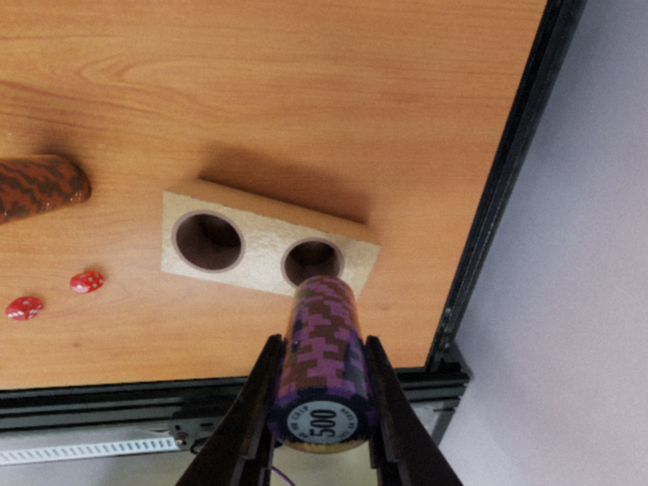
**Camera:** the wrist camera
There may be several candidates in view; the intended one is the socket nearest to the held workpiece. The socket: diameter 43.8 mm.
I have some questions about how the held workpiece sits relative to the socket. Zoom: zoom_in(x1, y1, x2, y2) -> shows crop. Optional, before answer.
zoom_in(180, 216, 450, 486)
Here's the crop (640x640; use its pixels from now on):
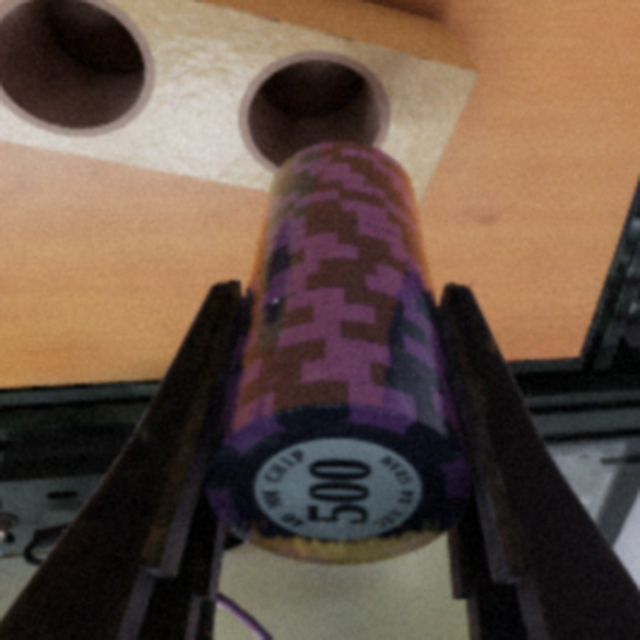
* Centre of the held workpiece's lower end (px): (341, 204)
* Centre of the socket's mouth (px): (315, 120)
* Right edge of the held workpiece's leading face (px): (415, 199)
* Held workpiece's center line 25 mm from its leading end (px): (340, 273)
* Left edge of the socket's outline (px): (248, 128)
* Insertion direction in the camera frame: [-0.09, -0.41, 0.91]
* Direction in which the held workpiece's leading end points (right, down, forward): [0.01, -0.39, 0.92]
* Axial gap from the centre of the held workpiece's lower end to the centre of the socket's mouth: 36.9 mm
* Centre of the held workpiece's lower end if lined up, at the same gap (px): (321, 191)
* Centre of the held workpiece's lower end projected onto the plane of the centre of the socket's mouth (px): (331, 132)
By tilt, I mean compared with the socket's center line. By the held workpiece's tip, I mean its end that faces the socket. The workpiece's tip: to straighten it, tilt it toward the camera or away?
Toward, by 2°.
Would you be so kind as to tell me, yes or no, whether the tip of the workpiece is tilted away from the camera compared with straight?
Yes
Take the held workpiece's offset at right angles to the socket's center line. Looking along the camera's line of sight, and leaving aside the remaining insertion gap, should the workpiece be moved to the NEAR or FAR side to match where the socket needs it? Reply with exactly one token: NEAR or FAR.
NEAR
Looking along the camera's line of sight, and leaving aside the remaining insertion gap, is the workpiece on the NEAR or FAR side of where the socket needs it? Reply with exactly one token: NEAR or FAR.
FAR
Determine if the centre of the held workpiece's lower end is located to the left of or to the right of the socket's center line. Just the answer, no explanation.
Right
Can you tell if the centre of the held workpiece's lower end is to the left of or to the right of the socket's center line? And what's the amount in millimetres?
Right, 5.0 mm
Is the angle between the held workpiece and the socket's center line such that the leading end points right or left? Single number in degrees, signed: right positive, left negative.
5
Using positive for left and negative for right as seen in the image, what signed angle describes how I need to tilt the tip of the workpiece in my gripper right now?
5°
